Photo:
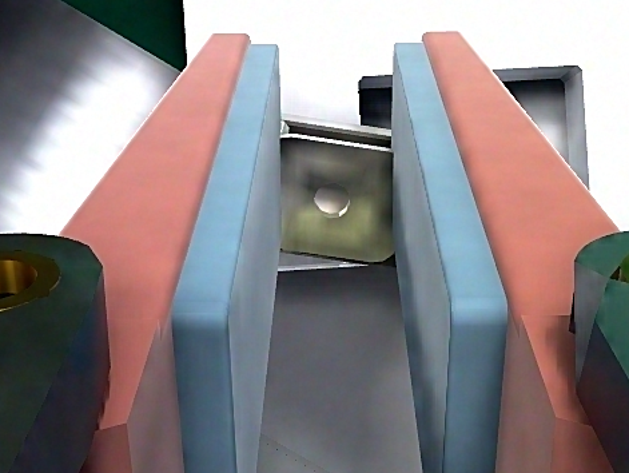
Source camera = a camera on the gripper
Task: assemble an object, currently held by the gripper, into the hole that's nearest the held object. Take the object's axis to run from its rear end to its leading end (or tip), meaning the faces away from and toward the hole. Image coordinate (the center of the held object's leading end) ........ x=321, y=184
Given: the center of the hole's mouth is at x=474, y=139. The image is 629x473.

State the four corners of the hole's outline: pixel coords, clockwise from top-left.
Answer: x=357, y=76, x=582, y=64, x=590, y=201, x=366, y=214
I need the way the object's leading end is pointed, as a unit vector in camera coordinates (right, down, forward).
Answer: [0.01, -0.33, 0.95]
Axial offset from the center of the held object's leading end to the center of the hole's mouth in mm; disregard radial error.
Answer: Unclear from nearly end-on: probably 0 to 14 mm. A side view would settle it.
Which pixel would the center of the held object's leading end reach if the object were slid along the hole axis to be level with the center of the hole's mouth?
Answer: x=319, y=190
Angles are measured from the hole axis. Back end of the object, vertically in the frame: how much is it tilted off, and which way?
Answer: 18.8°, down
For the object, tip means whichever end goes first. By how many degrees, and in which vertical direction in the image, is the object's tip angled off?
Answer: 18.8° up
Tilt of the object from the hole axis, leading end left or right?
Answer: Right
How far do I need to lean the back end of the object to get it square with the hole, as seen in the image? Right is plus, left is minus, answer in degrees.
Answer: 3.2°
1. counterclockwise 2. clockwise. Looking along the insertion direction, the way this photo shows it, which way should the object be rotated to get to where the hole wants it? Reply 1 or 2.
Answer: 1
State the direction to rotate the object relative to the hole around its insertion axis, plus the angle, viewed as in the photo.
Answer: counterclockwise, 11.8°
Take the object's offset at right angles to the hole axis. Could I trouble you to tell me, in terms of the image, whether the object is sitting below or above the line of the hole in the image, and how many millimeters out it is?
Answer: Below, 7 mm
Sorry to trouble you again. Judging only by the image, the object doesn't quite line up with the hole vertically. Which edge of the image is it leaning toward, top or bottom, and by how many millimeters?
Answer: Bottom, 7 mm
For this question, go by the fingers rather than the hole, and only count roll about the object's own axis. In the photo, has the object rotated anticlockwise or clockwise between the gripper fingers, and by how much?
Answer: It has rotated 9.0° clockwise between the fingers.
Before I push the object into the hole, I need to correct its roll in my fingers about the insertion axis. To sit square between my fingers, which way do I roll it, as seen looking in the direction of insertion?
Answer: Counterclockwise
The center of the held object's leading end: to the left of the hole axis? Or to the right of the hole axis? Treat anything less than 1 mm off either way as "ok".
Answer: Left
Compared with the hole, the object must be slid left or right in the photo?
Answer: Right
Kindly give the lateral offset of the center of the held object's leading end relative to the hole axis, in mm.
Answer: 21 mm
